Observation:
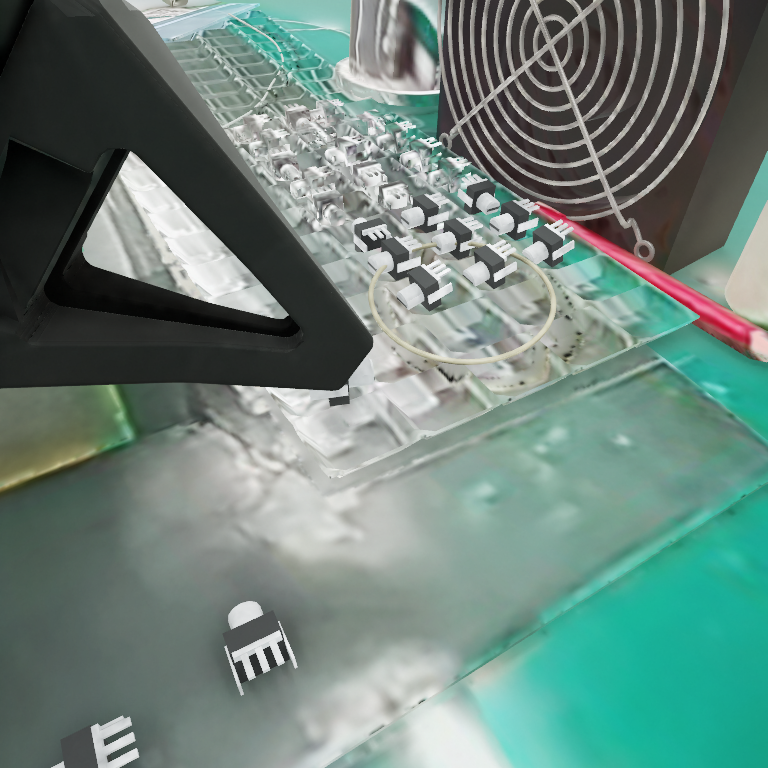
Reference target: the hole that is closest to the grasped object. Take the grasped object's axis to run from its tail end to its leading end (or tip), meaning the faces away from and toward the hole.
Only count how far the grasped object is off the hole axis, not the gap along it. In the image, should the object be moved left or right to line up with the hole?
Right

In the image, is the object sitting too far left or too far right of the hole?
Left

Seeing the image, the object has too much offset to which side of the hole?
The left

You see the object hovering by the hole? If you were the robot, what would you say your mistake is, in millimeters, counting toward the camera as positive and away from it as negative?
-4.6 mm
